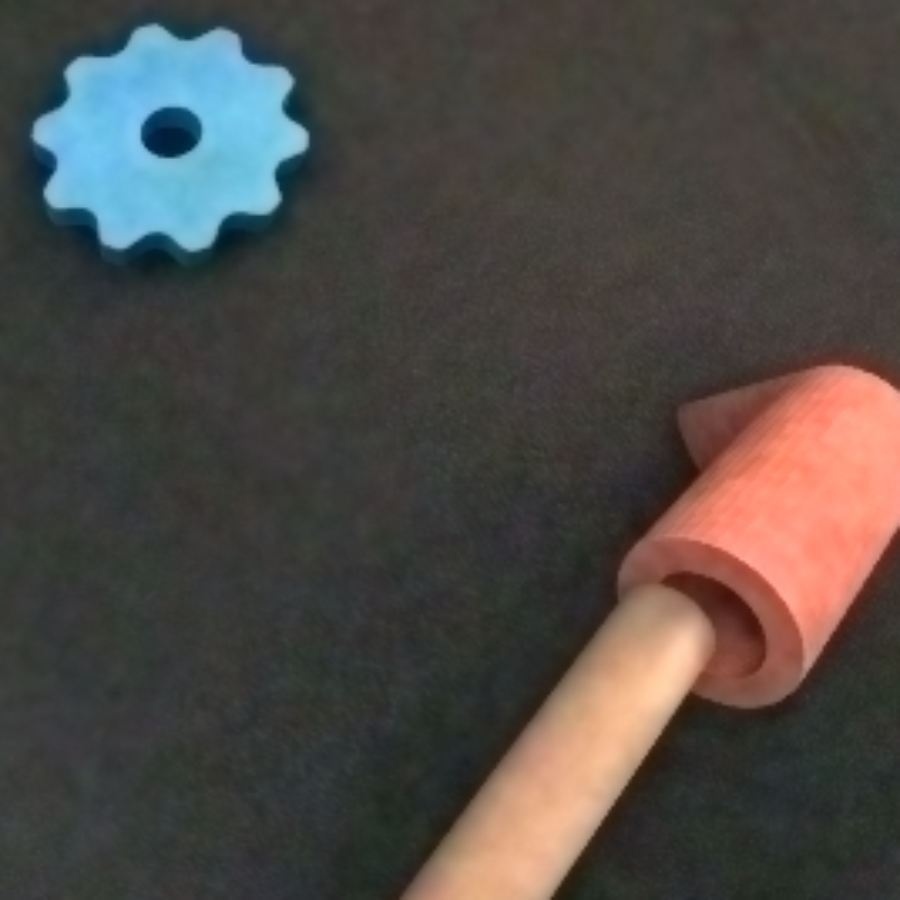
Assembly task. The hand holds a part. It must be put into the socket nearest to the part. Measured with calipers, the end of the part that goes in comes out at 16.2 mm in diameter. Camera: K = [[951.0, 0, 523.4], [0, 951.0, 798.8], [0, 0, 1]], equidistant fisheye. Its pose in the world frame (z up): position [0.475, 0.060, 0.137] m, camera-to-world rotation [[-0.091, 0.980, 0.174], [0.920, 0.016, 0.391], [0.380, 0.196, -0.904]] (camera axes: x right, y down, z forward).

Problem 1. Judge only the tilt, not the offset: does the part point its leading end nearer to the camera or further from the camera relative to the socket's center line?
Nearer
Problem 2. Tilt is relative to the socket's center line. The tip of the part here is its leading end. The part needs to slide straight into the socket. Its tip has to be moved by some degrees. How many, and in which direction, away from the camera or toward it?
5.8 degrees, away from the camera.
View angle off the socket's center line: 49.6°
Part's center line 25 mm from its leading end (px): (589, 740)
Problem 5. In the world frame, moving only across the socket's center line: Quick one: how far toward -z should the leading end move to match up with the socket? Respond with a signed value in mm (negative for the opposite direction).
-4
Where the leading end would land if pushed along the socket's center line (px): (676, 612)
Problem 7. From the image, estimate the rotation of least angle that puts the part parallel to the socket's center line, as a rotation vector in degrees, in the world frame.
[-1, -4, -6]
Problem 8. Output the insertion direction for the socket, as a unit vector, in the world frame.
[-0.66, 0.68, -0.31]
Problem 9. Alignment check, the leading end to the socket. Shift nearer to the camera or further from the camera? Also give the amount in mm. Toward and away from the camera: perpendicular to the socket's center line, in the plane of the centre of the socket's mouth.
2 mm nearer
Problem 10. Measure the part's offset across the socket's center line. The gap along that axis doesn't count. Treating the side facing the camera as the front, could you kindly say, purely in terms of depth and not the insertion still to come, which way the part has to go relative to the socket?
Toward the front
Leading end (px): (674, 615)
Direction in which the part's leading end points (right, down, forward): [0.54, -0.77, 0.34]
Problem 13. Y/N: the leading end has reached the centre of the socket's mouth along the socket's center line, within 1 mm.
Yes
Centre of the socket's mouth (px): (707, 627)
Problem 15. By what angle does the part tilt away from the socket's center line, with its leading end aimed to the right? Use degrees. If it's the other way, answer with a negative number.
-4.1
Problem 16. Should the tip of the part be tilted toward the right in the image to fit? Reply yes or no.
yes
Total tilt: 7.1°
